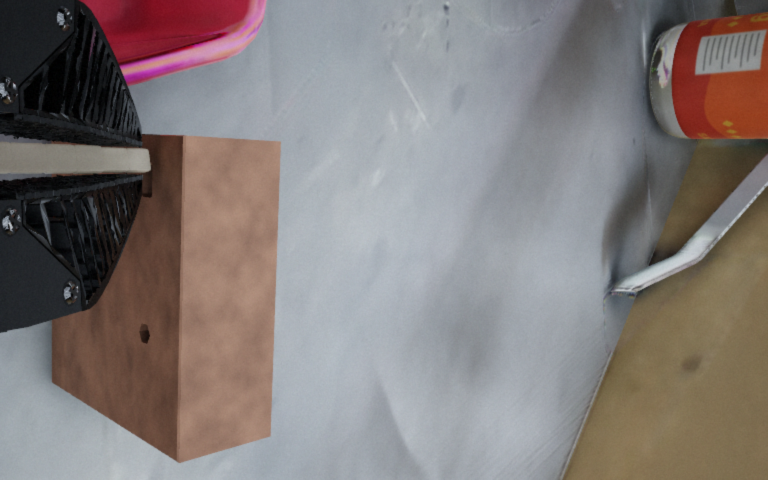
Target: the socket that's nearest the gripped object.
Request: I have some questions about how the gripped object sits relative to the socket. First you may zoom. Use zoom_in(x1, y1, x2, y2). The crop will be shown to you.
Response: zoom_in(20, 110, 170, 260)
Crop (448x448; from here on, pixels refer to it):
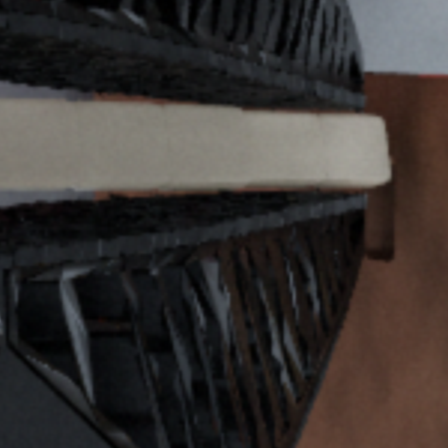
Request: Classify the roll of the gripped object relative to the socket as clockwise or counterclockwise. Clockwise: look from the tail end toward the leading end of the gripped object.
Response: counterclockwise
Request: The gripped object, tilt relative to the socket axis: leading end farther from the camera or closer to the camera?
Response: farther
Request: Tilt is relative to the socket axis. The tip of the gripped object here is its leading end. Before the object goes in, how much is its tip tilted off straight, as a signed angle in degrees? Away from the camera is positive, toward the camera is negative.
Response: +4°
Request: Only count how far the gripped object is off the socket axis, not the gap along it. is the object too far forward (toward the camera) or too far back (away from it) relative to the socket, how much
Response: too far forward, 2.8 mm
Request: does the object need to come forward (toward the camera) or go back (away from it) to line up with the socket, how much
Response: back, 2.8 mm
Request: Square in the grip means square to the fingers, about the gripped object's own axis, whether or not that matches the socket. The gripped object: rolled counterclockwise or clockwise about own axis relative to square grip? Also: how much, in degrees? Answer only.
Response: counterclockwise, 12°
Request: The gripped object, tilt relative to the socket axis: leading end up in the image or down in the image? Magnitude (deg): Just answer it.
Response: up, 1°
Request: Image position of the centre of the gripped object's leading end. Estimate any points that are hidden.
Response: (380, 152)
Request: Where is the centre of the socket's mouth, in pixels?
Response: (378, 207)
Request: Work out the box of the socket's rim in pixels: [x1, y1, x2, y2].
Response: [361, 154, 395, 261]
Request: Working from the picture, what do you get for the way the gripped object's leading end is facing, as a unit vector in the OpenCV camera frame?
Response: [0.65, -0.06, 0.76]
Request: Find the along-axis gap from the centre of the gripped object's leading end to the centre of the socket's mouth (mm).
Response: 1.3 mm
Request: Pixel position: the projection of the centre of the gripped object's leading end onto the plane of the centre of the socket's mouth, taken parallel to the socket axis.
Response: (392, 152)
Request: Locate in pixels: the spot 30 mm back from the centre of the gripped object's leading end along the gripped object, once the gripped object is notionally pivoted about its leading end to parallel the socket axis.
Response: (49, 140)
